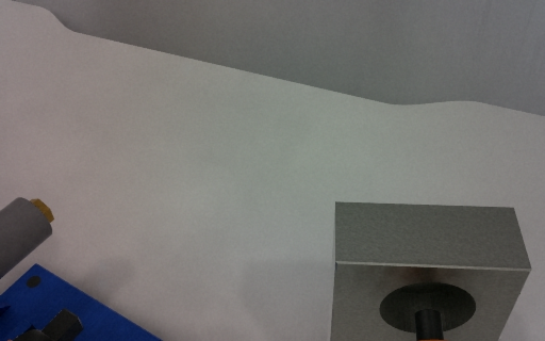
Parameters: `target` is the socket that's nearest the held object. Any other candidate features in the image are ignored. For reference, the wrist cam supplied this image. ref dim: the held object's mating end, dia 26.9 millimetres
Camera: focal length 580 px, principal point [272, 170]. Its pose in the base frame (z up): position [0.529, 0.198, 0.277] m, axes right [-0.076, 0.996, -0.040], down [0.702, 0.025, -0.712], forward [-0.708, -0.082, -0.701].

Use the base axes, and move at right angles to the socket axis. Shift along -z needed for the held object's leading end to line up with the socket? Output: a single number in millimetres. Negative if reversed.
0

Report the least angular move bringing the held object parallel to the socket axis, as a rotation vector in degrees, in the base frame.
[0, -12, -1]

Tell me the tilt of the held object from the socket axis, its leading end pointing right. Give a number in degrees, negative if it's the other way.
1

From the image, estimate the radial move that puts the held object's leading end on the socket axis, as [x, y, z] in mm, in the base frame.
[0.0, 0.0, -0.1]

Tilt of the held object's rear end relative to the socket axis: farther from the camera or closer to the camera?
farther

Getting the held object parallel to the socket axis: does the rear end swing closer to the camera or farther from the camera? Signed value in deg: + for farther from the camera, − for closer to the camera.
-12

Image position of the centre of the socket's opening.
[427, 309]

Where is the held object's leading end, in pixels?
[427, 312]

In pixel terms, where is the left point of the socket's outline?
[379, 312]

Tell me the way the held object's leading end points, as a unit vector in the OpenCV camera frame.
[0.05, -0.83, 0.55]

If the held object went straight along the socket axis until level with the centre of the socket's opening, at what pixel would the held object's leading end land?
[426, 309]

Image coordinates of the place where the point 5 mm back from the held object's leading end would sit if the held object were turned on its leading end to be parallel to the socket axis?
[429, 325]
